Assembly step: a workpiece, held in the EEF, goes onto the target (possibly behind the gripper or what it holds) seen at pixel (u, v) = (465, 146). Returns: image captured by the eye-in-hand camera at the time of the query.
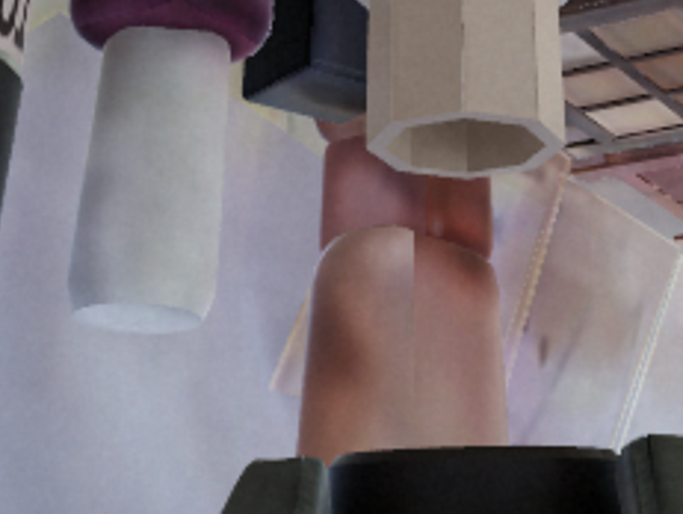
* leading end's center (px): (475, 454)
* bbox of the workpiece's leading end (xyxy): [327, 444, 624, 461]
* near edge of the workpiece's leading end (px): (476, 445)
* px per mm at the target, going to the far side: 4.4
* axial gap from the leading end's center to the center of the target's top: 21.6 mm
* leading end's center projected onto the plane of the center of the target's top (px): (470, 132)
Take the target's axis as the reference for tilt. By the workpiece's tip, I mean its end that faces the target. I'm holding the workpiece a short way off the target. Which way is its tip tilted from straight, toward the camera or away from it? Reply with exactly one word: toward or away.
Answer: toward
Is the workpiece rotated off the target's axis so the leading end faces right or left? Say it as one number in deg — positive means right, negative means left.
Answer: -1
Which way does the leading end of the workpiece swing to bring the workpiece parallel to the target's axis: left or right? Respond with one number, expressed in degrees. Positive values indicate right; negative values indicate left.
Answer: 1
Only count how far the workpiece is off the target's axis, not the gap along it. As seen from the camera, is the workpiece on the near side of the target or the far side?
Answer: near
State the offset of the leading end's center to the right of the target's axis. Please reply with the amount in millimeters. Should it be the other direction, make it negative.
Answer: 0.4
